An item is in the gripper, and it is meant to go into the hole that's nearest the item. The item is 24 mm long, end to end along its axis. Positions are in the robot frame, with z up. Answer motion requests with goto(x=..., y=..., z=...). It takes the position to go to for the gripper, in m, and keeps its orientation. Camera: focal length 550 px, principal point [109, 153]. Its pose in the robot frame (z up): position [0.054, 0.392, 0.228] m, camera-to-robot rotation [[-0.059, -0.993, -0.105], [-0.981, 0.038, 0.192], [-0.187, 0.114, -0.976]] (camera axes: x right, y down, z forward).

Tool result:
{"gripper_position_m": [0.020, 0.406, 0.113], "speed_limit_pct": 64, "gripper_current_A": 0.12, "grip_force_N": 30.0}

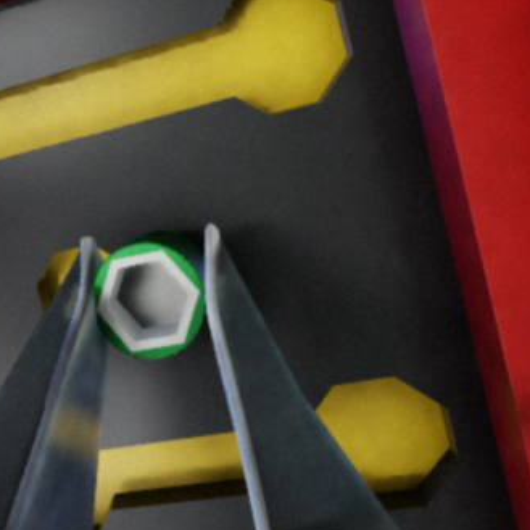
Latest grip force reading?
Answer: 30.0 N
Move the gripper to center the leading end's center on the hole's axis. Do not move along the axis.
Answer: goto(x=0.014, y=0.425, z=0.113)
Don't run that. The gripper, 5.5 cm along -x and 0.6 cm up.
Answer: goto(x=-0.035, y=0.406, z=0.119)
